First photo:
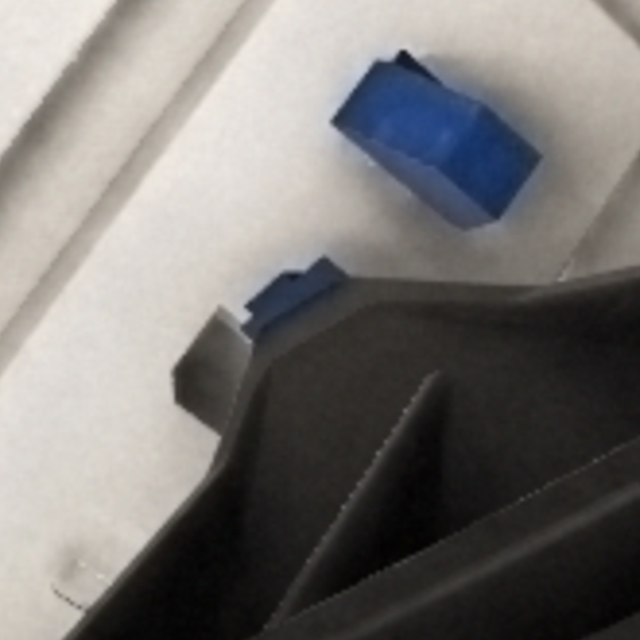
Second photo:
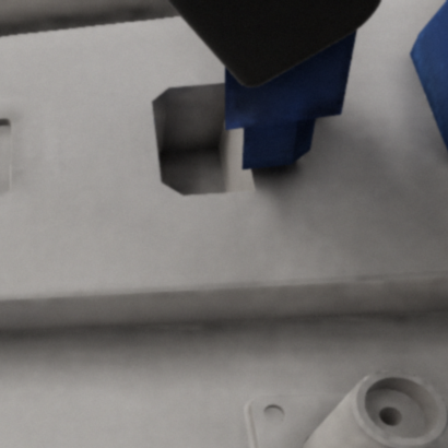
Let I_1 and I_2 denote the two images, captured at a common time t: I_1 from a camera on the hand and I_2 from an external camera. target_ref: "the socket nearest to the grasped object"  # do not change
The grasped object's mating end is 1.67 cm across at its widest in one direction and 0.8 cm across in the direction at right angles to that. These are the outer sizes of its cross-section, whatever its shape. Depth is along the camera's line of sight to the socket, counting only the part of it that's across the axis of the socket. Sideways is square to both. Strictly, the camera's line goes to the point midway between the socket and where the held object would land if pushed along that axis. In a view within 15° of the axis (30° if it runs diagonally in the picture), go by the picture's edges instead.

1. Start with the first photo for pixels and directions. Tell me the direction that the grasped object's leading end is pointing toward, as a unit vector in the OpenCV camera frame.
[-0.29, -0.30, 0.91]
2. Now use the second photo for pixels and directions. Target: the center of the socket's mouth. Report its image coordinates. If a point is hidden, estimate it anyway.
(200, 136)
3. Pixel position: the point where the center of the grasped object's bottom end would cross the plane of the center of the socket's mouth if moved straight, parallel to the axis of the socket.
(271, 132)
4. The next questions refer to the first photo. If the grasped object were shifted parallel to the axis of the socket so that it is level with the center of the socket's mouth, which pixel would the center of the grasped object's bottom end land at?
(305, 330)
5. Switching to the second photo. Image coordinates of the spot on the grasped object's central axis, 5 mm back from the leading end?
(279, 85)
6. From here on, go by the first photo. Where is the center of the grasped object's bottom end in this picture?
(314, 334)
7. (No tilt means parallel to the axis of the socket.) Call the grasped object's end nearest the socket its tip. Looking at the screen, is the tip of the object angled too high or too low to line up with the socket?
Too high
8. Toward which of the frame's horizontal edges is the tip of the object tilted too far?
Toward the top edge
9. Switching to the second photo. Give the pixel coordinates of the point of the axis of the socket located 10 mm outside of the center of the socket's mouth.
(214, 71)
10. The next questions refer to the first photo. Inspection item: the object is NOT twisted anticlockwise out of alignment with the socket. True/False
True
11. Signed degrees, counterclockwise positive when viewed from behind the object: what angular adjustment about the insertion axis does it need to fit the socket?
+10
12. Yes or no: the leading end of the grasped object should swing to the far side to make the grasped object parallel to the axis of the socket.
No
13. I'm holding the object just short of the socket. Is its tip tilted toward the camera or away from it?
Away from the camera.
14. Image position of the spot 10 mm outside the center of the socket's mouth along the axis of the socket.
(296, 414)
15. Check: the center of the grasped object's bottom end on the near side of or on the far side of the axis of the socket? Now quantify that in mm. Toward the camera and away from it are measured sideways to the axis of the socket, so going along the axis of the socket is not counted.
Far side, 3 mm
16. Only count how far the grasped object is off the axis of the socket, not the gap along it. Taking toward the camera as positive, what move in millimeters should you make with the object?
3 mm
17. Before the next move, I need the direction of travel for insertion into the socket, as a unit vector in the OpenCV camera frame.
[-0.44, -0.16, 0.88]
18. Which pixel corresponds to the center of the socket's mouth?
(255, 396)
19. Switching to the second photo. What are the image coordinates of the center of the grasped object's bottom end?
(276, 118)
